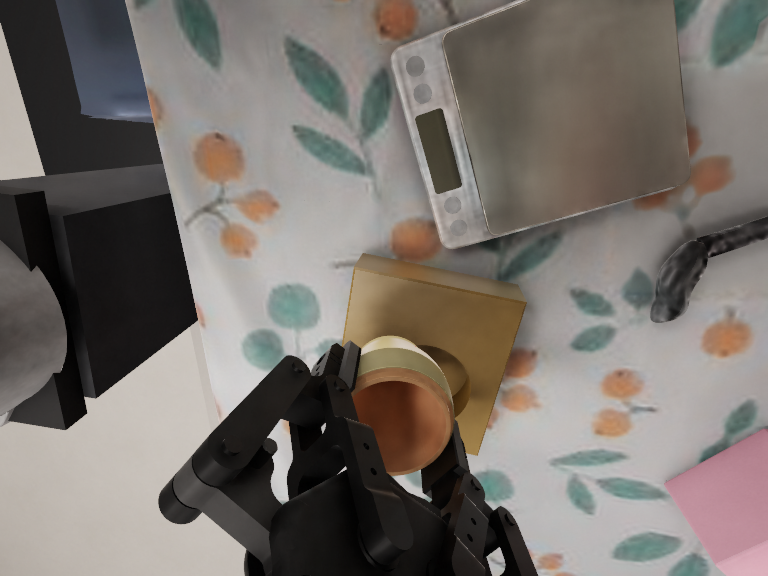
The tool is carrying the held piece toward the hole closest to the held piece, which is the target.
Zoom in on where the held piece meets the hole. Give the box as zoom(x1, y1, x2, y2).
zoom(240, 190, 520, 470)
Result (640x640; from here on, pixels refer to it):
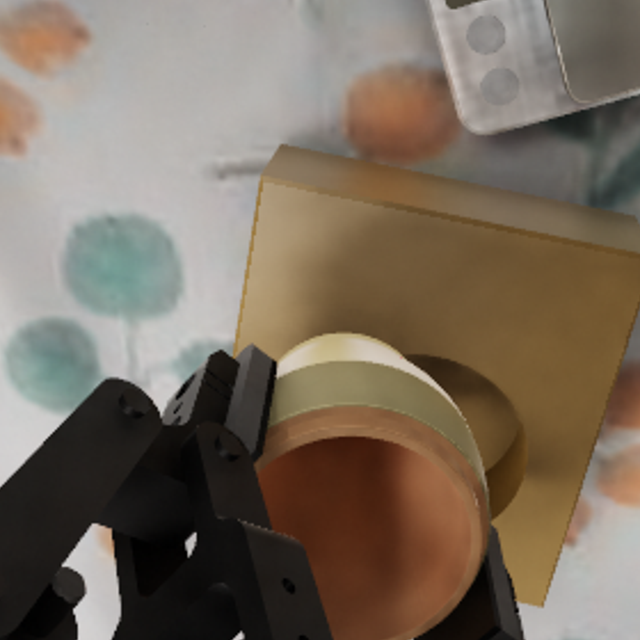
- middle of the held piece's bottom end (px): (342, 406)
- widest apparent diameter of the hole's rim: 219 px
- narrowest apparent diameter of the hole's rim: 186 px
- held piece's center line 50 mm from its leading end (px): (349, 527)
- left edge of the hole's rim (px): (309, 435)
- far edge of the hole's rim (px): (403, 540)
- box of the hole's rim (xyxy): [309, 354, 527, 542]
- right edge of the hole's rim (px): (526, 468)
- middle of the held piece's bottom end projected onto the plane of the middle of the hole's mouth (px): (345, 395)
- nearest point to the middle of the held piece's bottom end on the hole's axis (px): (415, 463)
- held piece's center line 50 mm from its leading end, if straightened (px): (315, 535)
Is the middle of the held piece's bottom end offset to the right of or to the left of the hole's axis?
left
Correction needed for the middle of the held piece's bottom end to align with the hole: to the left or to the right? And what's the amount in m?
right, 0.0199 m
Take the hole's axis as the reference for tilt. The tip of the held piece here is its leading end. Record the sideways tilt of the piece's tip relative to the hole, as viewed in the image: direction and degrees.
Left, 7°
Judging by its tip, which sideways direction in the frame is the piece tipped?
Left
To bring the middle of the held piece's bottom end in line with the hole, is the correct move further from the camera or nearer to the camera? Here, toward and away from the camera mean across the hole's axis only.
further
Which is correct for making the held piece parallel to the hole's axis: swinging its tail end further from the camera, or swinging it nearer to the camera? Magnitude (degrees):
further, 3°
